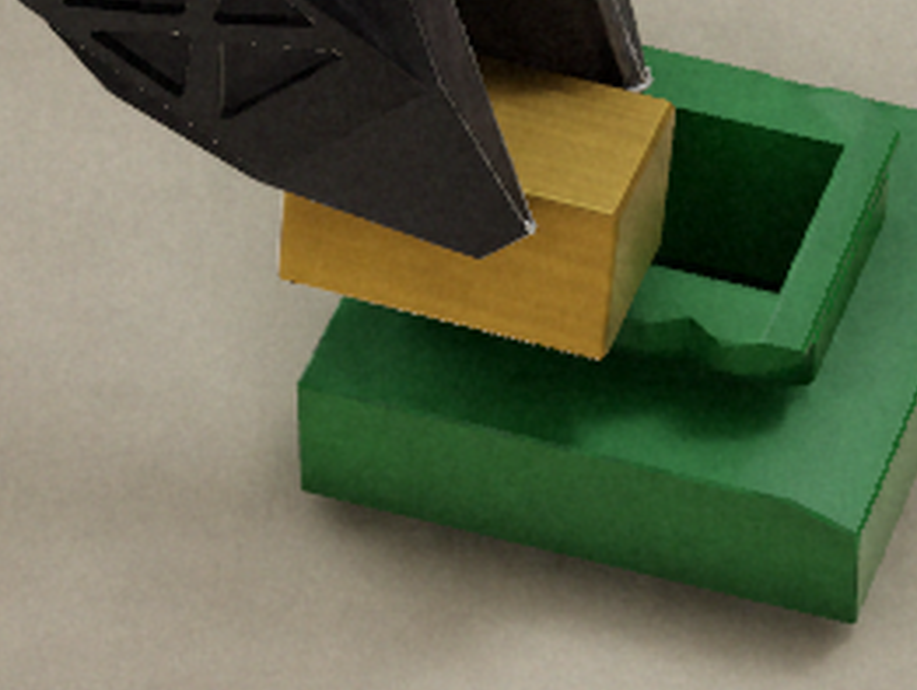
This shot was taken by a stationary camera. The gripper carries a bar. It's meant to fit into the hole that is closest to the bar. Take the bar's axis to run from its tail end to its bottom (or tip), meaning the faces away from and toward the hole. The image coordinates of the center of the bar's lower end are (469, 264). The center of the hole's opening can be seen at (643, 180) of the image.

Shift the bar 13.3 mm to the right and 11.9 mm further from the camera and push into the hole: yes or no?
No. Swing the bar's tail end 4.4° to the left and 5.8° nearer to the camera, pivoting on its bottom. Then make that move, and guide it straight in.
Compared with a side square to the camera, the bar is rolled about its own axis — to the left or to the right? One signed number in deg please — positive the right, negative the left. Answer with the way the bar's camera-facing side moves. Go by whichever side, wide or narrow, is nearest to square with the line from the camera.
-14.2
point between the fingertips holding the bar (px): (544, 179)
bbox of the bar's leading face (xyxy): [272, 164, 662, 368]
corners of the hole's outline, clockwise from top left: (510, 67), (847, 145), (780, 295), (436, 215)
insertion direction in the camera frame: [-0.03, 0.72, 0.69]
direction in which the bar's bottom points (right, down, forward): [-0.10, 0.79, 0.61]
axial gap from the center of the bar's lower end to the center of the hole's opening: 2.4 mm
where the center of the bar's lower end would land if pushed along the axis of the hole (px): (469, 287)
